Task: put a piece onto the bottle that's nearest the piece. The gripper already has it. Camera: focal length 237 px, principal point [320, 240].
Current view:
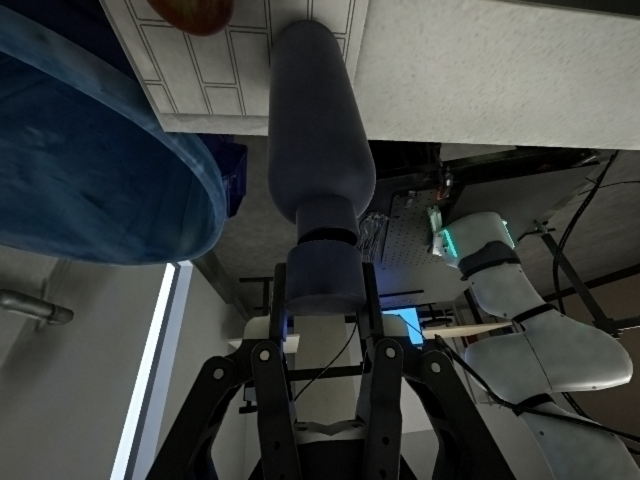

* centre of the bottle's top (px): [329, 243]
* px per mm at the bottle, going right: 1.8
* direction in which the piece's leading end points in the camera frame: [-0.02, -0.86, 0.52]
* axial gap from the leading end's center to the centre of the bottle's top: 7.1 mm
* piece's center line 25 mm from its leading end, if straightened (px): [328, 301]
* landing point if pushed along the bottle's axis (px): [322, 247]
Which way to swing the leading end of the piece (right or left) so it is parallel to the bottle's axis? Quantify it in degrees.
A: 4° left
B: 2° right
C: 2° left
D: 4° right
A
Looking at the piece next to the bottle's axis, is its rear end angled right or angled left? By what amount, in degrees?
left, 4°
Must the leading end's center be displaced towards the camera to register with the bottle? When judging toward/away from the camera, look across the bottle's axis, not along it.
yes
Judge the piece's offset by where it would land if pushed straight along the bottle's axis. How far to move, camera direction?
3.3 mm toward the camera.
